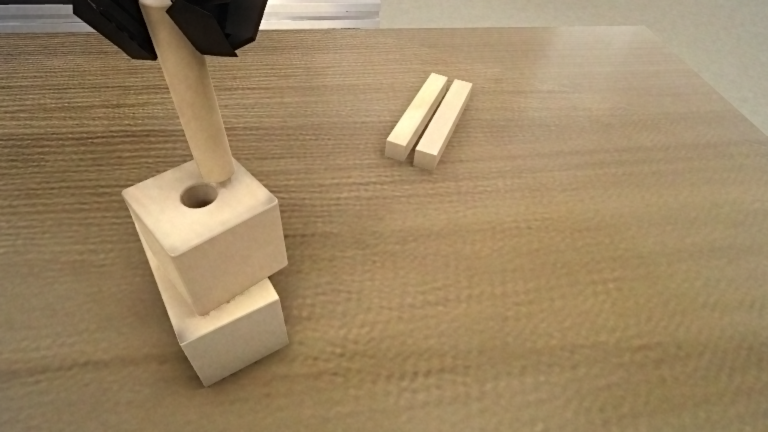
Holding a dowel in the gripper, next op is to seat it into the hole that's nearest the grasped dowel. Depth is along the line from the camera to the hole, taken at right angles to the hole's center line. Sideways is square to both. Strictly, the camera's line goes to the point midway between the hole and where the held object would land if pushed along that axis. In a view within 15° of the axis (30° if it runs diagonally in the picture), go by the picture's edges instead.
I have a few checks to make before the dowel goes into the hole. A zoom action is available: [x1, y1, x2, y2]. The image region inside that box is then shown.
[130, 70, 300, 240]
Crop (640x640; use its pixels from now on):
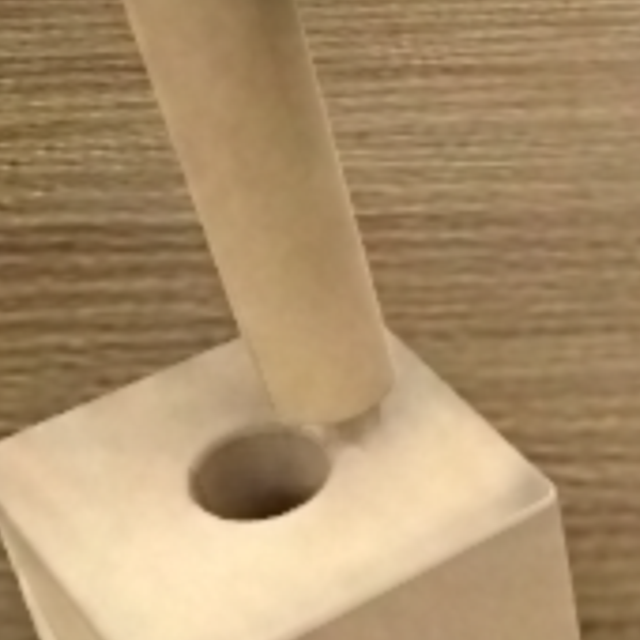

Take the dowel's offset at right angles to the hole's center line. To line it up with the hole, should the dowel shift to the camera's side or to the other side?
the camera's side

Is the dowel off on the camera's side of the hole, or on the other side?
the other side

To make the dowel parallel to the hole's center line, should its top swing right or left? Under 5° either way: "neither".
neither

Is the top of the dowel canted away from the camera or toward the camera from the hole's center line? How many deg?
0.7° toward
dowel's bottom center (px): (330, 383)
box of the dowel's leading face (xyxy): [263, 340, 396, 429]
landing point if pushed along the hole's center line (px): (337, 405)
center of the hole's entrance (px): (259, 468)
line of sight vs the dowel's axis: 48.6°
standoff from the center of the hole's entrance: 2.2 mm
